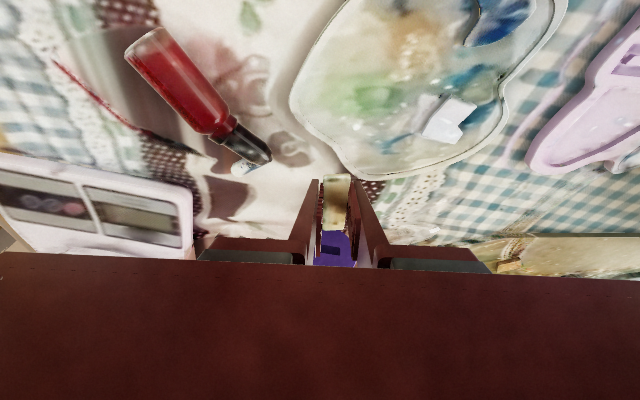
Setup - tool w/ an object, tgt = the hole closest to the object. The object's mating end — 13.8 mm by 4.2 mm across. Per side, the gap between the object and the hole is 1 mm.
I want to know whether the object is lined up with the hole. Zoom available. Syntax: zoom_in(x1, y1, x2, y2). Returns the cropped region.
zoom_in(280, 150, 410, 280)
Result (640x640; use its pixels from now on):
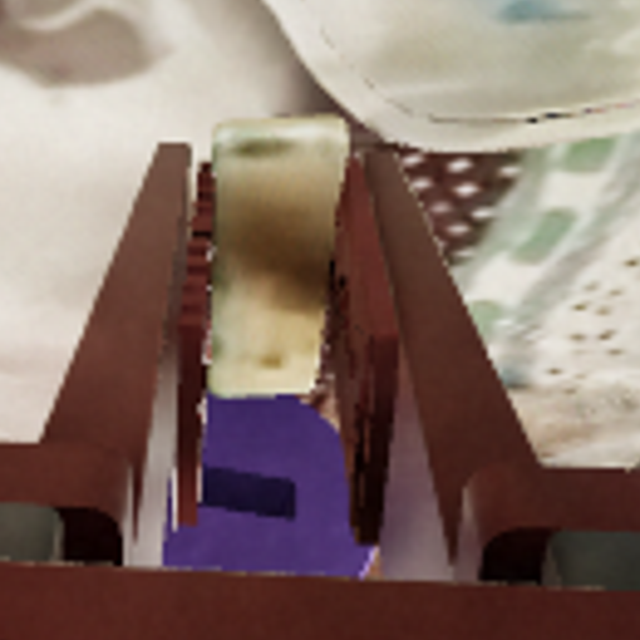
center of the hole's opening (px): (234, 489)
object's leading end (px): (259, 388)
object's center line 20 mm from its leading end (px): (267, 257)
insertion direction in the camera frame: [-0.20, 0.70, 0.68]
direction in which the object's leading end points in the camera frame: [-0.02, 0.82, 0.57]
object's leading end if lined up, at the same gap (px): (252, 442)
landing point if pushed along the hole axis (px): (241, 436)
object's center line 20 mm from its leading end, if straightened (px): (299, 278)

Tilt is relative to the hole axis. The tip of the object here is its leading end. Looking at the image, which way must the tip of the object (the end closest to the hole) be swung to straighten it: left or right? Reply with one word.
left

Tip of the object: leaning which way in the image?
Right

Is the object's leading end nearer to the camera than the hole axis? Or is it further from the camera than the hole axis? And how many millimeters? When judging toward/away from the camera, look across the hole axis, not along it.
8.5 mm further

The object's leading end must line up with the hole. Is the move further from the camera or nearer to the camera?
nearer

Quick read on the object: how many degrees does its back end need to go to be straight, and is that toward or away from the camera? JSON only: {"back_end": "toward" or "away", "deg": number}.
{"back_end": "toward", "deg": 6}

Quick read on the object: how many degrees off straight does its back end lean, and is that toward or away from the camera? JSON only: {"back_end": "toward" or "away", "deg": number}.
{"back_end": "away", "deg": 6}
